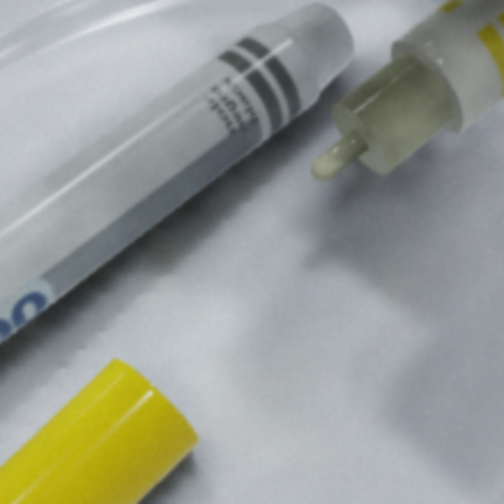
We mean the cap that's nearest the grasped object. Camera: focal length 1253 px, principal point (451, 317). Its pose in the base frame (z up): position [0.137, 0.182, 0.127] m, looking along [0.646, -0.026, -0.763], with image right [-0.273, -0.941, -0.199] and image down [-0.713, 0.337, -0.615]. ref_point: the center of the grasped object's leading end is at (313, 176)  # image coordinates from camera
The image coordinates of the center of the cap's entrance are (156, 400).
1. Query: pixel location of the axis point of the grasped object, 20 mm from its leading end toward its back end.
(431, 84)
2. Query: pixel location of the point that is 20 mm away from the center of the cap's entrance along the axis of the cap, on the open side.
(271, 288)
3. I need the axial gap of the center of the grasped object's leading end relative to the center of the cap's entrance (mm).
32
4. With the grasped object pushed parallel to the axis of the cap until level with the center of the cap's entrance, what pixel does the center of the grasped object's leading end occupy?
(122, 355)
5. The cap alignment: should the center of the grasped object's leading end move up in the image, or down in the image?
down
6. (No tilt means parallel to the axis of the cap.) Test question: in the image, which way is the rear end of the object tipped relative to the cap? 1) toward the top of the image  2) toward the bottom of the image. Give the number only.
2
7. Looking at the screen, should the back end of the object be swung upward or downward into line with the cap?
upward
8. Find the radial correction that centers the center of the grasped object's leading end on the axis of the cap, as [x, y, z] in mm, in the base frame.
[0.1, -0.4, -9.5]
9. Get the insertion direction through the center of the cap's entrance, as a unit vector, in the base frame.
[-0.52, 0.85, -0.04]
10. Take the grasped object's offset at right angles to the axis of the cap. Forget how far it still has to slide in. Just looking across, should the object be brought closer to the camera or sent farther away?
farther away
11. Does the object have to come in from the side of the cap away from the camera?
No
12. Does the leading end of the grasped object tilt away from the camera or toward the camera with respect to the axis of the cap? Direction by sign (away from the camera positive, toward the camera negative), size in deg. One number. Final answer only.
+3
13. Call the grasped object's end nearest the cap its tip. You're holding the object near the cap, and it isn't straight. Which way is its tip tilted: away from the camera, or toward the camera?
away
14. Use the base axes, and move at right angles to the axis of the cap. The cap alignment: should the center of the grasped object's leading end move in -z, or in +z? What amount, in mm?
10 mm -z
